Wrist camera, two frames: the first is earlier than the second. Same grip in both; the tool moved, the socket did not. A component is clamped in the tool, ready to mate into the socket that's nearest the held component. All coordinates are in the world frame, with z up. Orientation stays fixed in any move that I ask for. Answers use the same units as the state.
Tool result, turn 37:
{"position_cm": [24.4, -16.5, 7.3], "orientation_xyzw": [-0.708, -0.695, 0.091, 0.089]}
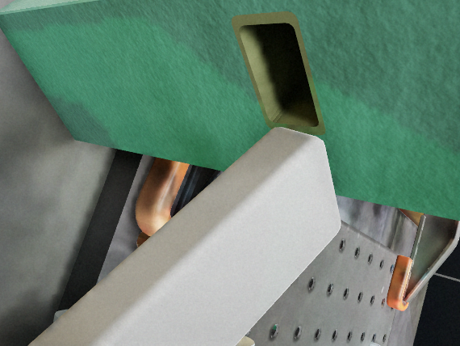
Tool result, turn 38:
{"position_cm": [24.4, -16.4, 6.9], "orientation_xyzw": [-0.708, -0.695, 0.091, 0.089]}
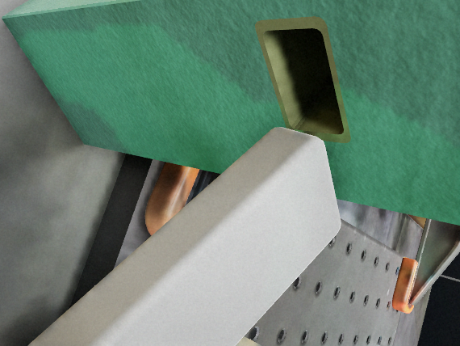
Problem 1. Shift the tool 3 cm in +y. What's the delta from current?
[0.0, 3.0, 0.0]
